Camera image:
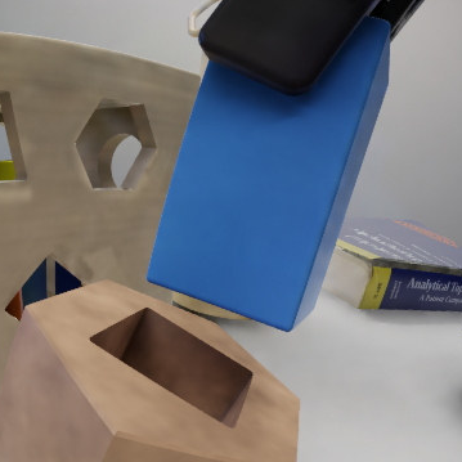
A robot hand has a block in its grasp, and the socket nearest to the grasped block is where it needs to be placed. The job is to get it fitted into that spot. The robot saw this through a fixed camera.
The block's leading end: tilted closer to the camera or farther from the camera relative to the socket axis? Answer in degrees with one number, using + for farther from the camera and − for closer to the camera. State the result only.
-1
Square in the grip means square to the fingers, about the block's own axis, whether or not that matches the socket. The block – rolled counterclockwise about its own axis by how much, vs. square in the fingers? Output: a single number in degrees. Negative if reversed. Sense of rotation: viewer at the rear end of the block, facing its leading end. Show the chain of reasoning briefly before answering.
Across its leading end, its midline runs from [177, 276] to [304, 321]
Square in the fingers, that would run from [172, 277] to [305, 319]
So it's rolled about 10° clockwise
=> -10
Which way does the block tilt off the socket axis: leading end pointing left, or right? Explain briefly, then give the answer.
Leading end at [238, 297]
30 mm back along its center line: [281, 162]
If it were straight, that would be at [314, 177]
The difference has a component of 36.5 px left
At about 4.93 px/mm, that's 36.5 / 4.93 = 7.4 mm
Its rear end leans asin(7.4 / 30) = 14° that way, so its leading end points right
=> Right
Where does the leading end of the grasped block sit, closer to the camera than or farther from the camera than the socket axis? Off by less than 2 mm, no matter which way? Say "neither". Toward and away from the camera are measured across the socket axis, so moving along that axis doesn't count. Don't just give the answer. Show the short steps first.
Leading end at [238, 297], socket at [182, 358]
Gap along the axis ≈ 15.7 mm
Pushed straight in, it lands at [202, 356]
Its miss has a component of 12.1 px farther from the camera
Scale that way ≈ 1.79 px/mm
Offset = 12.1 / 1.79 = 6.8 mm
=> Farther
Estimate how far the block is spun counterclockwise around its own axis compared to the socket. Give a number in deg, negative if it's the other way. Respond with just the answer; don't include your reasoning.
-10
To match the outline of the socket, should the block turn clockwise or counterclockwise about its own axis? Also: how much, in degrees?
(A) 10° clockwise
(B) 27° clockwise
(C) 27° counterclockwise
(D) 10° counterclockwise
D
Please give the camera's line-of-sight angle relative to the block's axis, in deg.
78°
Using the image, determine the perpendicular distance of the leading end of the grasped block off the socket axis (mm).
7.6 mm
